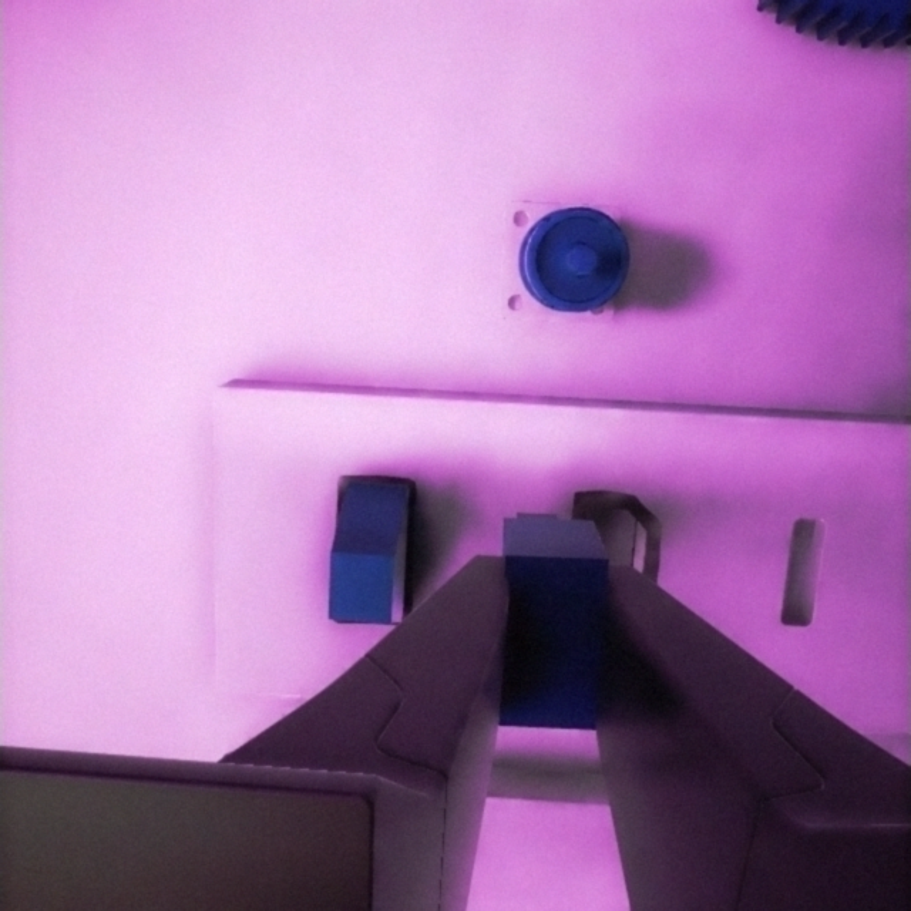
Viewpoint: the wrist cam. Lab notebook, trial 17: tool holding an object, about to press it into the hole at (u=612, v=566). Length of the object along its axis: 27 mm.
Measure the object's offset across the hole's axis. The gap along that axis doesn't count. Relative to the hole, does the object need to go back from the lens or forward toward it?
Back from the lens, 5.6 mm.
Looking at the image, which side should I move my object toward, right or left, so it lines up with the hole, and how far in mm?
Right, 10.4 mm
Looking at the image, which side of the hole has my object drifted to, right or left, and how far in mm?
Left, 10.4 mm
